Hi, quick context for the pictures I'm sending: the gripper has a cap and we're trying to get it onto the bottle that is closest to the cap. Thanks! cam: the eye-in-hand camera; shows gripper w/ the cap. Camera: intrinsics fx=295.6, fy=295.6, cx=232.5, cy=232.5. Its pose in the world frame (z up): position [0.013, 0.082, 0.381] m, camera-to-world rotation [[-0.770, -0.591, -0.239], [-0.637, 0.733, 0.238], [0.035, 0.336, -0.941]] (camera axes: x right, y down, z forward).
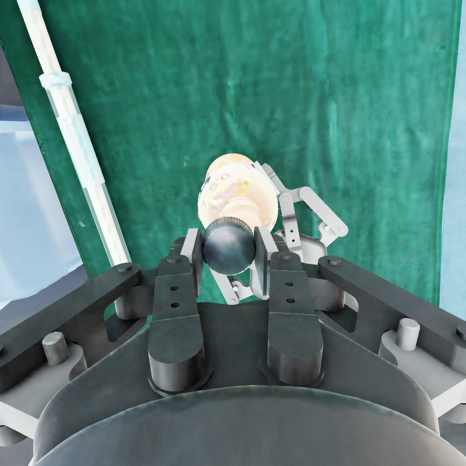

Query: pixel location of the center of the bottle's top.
(242, 229)
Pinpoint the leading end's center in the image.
(228, 241)
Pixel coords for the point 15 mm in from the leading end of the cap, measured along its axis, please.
(228, 249)
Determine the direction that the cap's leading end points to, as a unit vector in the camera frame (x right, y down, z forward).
[-0.04, -0.27, 0.96]
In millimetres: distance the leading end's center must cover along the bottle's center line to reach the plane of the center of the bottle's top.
18.3 mm
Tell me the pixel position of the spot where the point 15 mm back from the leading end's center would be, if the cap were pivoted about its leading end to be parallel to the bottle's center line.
(228, 251)
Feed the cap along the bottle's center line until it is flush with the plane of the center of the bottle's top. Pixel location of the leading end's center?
(227, 231)
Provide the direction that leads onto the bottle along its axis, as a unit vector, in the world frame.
[0.00, 0.00, -1.00]
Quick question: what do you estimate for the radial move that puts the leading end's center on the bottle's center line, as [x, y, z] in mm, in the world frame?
[-6.8, -6.8, 0.0]
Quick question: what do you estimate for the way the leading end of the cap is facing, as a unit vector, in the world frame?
[-0.04, 0.06, -1.00]
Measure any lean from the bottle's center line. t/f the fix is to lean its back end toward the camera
false
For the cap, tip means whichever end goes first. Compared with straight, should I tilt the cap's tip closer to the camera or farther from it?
Closer to the camera.
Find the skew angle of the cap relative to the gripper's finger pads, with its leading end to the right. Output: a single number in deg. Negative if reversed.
-0.1
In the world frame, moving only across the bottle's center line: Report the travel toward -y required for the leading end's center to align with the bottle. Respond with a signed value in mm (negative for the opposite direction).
6.8
